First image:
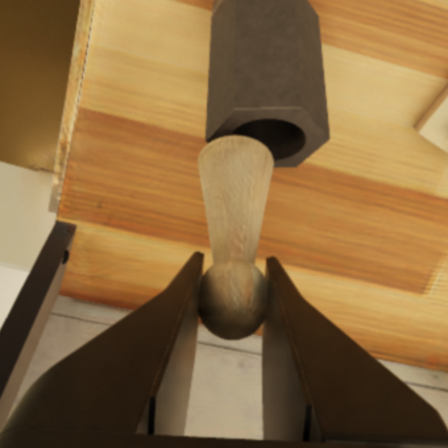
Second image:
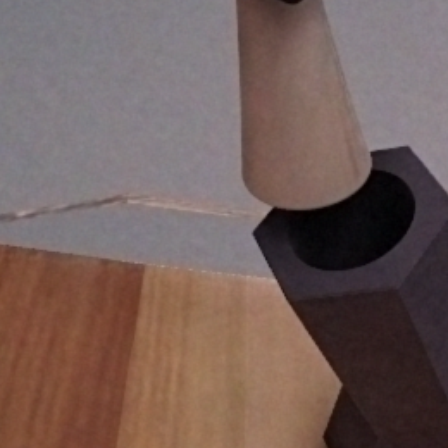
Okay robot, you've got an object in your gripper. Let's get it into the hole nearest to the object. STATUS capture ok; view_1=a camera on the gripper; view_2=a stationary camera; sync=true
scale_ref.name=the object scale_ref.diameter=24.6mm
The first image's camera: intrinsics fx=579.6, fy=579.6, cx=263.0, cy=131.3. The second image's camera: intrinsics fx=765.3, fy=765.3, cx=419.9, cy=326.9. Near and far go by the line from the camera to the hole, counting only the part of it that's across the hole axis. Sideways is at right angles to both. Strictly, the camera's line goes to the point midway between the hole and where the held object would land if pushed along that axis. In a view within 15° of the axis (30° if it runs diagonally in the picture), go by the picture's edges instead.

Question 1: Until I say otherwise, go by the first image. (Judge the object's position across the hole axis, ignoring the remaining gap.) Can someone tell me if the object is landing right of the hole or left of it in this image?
It's landing left of it.

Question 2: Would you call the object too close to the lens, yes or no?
No

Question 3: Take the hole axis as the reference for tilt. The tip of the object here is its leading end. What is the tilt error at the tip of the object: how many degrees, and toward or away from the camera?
14° away from the camera

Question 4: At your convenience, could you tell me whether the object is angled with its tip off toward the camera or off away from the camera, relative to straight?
Away
